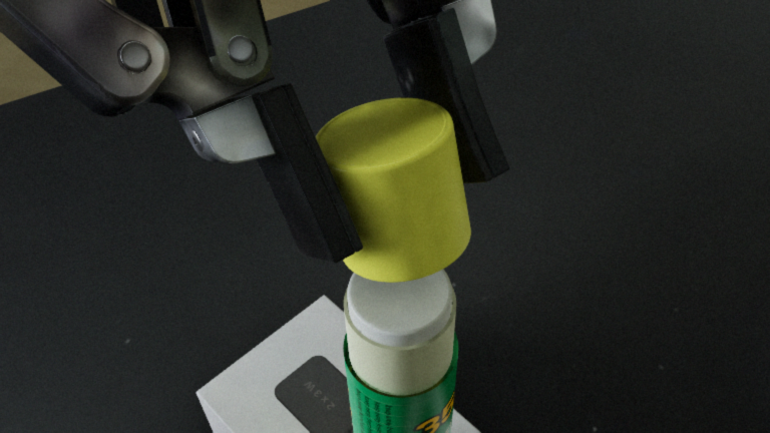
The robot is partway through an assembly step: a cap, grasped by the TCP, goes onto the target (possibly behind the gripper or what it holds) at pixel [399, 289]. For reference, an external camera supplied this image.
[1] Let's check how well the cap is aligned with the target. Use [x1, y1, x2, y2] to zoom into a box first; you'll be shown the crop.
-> [220, 20, 580, 380]
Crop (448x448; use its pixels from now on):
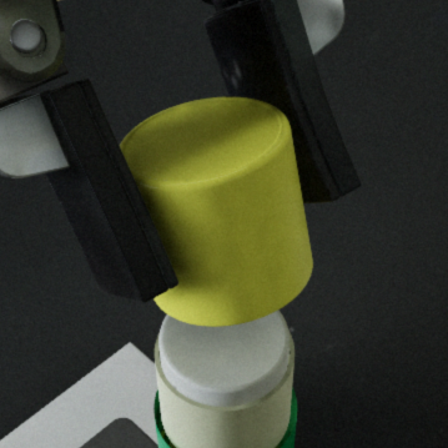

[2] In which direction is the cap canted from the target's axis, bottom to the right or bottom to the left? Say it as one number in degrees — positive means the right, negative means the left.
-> 9.6

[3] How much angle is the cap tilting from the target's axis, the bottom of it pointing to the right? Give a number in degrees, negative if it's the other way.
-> 9.6

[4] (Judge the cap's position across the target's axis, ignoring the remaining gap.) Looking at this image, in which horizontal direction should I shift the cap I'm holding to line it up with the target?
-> To the left.

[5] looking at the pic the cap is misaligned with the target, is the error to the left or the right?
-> to the right

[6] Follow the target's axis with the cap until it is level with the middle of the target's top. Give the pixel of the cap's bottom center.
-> (231, 306)

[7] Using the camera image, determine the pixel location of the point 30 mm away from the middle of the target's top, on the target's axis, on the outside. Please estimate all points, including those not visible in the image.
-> (222, 226)

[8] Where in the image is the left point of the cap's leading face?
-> (151, 284)

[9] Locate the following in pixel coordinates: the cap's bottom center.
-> (231, 272)

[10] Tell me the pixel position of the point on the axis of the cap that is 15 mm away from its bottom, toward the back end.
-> (216, 205)

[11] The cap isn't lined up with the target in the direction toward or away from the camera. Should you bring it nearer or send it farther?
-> Nearer

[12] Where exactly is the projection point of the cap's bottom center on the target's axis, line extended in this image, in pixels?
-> (223, 301)

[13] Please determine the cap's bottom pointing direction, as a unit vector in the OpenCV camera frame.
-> [0.19, 0.80, 0.57]

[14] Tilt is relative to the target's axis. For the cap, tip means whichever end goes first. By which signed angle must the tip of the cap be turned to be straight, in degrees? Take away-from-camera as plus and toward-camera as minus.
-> +12.7°

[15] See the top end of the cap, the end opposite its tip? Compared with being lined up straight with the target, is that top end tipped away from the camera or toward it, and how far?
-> Away from the camera, 12.7 degrees.

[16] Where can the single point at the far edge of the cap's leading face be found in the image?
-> (233, 226)

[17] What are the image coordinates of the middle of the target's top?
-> (224, 335)

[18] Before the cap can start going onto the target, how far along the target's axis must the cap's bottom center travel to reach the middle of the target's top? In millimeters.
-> 10.1 mm

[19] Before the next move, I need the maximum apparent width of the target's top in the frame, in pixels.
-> 133 px

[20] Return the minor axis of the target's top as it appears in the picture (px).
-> 106 px

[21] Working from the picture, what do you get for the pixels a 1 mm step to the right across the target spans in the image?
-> 5.3
